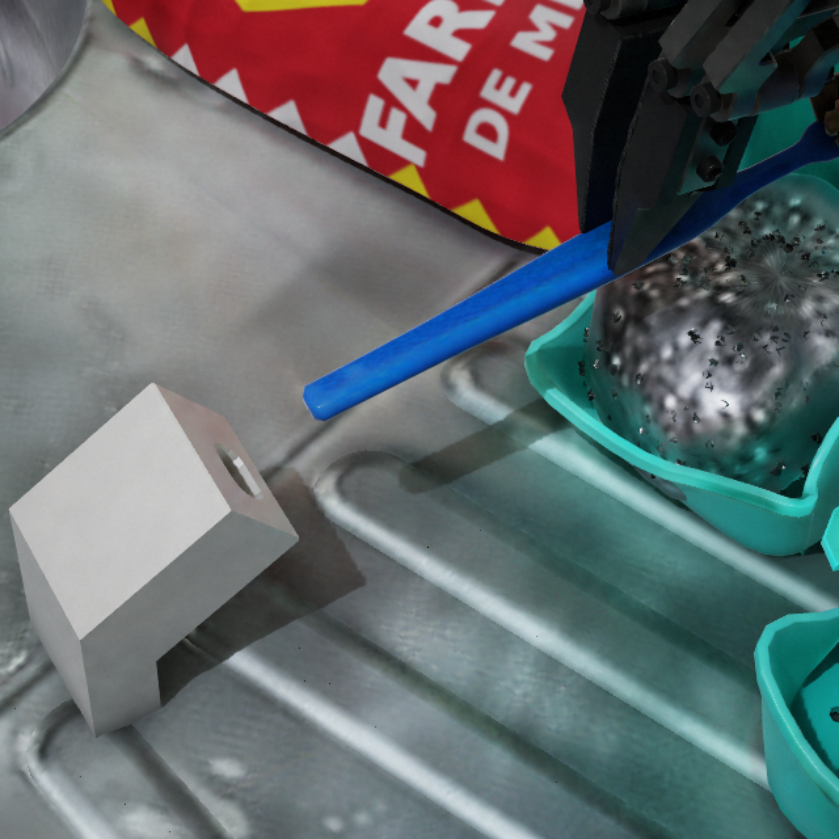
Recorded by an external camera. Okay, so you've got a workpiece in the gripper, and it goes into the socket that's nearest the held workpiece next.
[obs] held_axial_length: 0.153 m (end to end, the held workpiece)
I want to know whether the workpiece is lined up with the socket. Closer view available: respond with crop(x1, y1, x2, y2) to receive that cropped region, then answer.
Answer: crop(220, 260, 540, 580)
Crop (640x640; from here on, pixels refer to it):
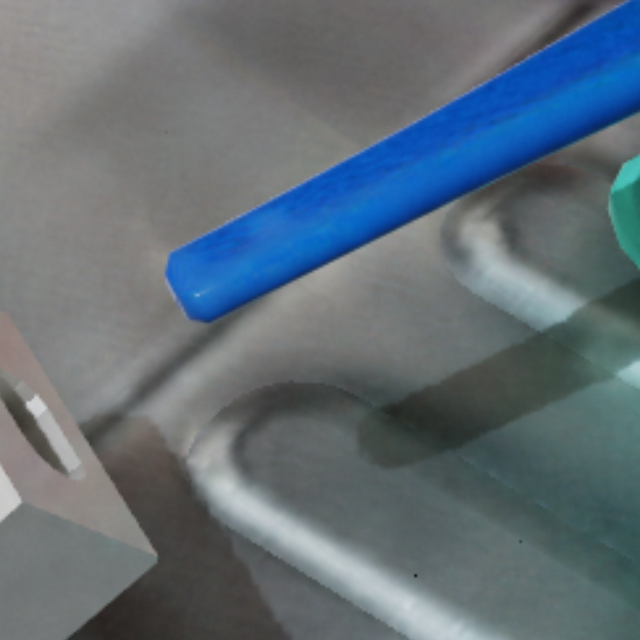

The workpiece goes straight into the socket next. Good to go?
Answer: Not yet. Tilt the workpiece's back end 13° toward the top of the picture and 23° to the near side, pivoting on its leading end. Then slide it straight in.

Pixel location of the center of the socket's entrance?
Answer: (36, 423)

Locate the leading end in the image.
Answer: (176, 295)

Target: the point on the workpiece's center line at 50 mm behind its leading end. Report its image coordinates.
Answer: (579, 82)

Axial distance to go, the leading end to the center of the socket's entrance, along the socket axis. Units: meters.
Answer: 0.0210 m

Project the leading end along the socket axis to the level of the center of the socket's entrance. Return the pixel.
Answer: (32, 419)

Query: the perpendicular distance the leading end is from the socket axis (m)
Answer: 0.0007 m
